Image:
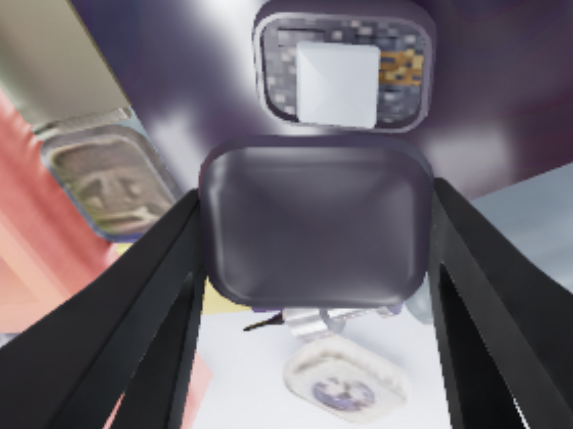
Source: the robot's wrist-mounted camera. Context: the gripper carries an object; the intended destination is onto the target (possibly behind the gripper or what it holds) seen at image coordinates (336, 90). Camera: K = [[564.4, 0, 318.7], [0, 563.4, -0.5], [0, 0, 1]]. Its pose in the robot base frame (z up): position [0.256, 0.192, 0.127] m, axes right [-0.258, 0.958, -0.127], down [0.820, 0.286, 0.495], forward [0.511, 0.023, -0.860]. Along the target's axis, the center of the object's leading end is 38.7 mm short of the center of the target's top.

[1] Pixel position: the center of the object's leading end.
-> x=316, y=219

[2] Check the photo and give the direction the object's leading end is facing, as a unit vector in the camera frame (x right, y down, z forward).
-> [0.01, -0.27, 0.96]

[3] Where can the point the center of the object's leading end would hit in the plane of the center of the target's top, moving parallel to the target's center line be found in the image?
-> x=336, y=88

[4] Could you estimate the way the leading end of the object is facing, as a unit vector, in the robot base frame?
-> [0.27, -0.05, -0.96]

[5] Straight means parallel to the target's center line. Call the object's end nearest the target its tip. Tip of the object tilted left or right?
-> Left

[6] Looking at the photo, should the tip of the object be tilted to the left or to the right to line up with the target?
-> To the right.

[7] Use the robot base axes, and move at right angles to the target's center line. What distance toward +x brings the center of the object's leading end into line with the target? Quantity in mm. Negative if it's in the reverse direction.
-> 0.4

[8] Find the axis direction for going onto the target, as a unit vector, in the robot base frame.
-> [0.00, 0.00, -1.00]

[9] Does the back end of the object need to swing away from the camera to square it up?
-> Yes

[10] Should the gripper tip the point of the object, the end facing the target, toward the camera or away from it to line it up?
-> Toward the camera
